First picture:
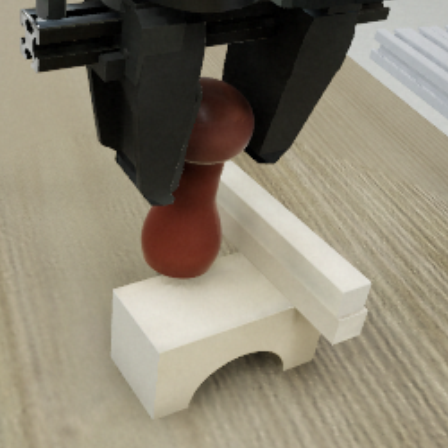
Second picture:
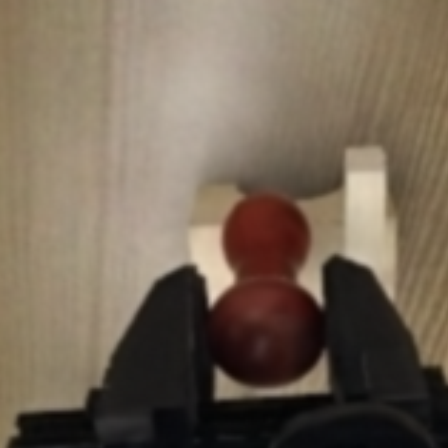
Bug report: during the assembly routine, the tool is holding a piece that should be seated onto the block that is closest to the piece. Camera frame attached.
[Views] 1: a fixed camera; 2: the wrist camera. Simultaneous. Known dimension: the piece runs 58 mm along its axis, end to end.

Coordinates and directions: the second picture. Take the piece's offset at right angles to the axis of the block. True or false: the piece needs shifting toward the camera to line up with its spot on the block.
False
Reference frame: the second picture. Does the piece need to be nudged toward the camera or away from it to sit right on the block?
Away from it
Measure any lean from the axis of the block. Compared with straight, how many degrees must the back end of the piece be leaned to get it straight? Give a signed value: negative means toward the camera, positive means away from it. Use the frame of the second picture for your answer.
-4°
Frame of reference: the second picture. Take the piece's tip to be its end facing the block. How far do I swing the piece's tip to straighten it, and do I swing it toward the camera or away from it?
4°, away from the camera
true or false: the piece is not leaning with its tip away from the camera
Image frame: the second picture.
true
